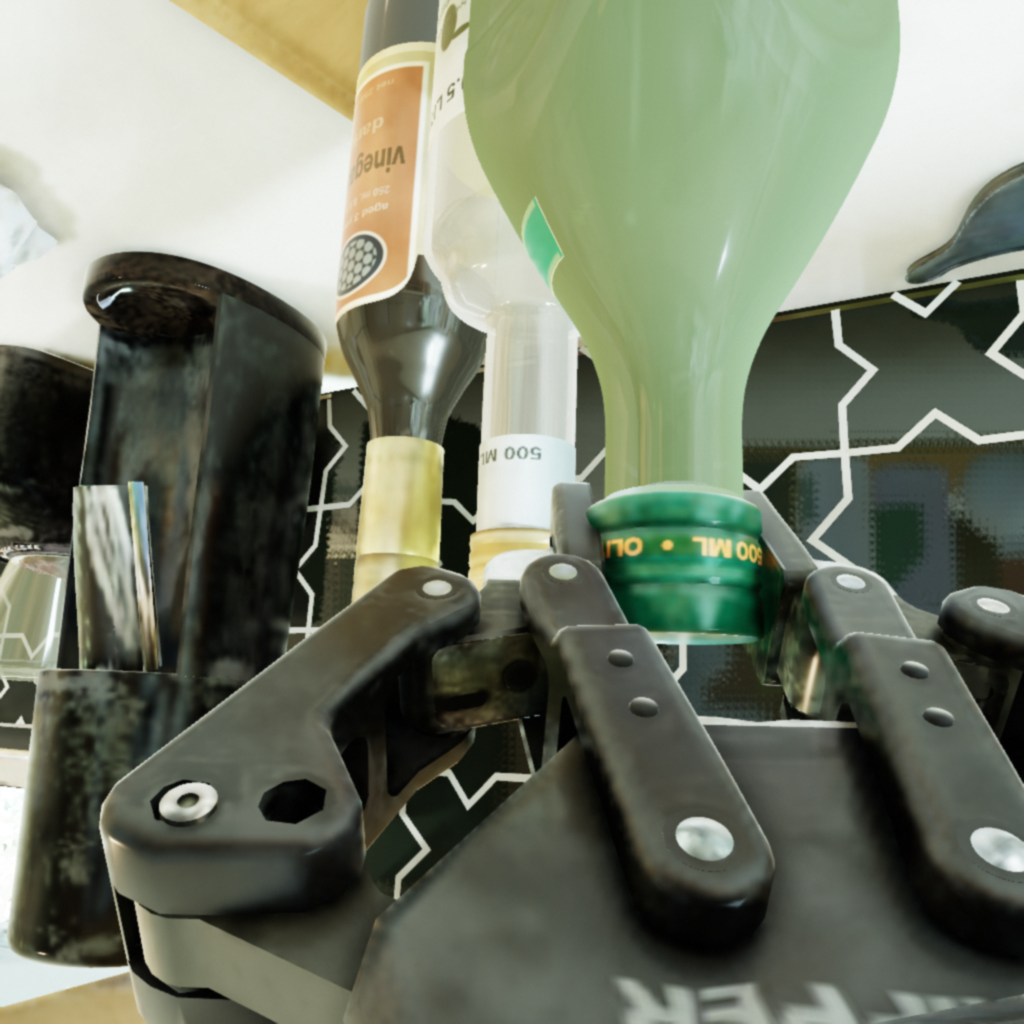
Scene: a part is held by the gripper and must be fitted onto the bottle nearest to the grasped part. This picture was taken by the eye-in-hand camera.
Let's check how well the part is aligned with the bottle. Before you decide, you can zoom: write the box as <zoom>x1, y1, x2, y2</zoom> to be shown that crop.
<zoom>510, 440, 790, 720</zoom>
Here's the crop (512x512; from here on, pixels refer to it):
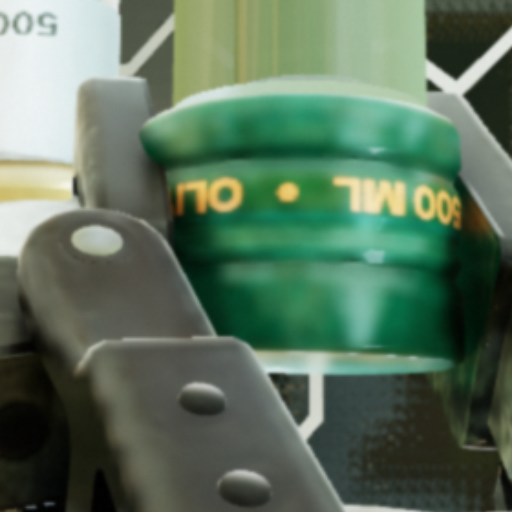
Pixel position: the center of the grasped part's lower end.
[296, 126]
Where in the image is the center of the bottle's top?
[298, 114]
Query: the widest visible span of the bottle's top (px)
256 px
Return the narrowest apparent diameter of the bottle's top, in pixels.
63 px
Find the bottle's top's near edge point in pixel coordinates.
[298, 79]
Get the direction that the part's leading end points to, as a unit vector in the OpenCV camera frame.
[0.04, -0.98, 0.21]
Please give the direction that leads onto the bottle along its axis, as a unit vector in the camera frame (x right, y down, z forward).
[0.04, -0.97, 0.24]
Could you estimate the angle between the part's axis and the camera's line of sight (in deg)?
78°
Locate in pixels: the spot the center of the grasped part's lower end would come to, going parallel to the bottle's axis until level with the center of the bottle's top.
[295, 104]
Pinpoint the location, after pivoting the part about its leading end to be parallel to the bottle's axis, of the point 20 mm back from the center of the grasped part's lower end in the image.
[296, 330]
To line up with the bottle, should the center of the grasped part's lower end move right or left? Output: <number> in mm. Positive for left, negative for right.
-0.2
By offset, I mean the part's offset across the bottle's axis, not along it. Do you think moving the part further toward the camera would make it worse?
Yes
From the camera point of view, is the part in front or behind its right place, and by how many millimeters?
In front, 3.8 mm
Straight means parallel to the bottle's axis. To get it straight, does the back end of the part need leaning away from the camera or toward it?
Toward the camera
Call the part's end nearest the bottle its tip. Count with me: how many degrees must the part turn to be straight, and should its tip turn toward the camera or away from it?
2 degrees, away from the camera.
